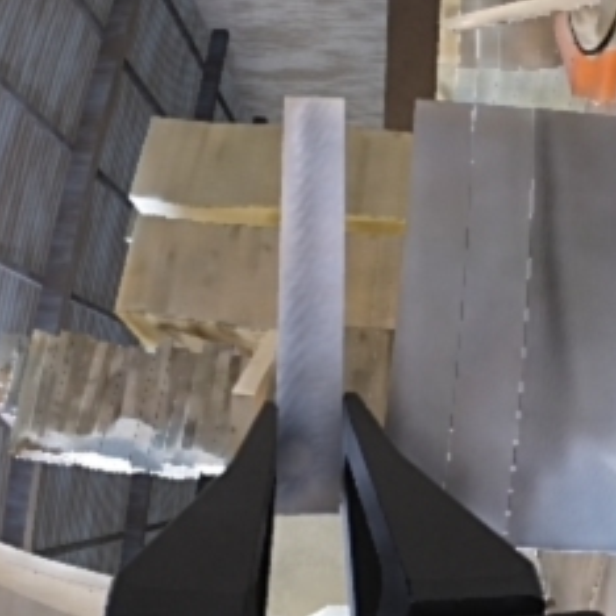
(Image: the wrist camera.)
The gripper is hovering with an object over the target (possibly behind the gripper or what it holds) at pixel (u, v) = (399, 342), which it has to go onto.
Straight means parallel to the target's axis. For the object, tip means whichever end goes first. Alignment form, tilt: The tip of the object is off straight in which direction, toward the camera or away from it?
The tip is off straight by 11.1° away from the camera.

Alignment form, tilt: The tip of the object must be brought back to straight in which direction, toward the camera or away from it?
The tip must be brought back 11.1° toward the camera.

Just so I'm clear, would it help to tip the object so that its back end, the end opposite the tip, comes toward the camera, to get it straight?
No

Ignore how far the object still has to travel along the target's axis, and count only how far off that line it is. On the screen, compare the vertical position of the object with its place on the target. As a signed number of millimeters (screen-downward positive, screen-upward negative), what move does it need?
+4.6 mm

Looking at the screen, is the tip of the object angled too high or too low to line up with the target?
Too high

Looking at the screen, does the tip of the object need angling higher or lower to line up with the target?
Lower
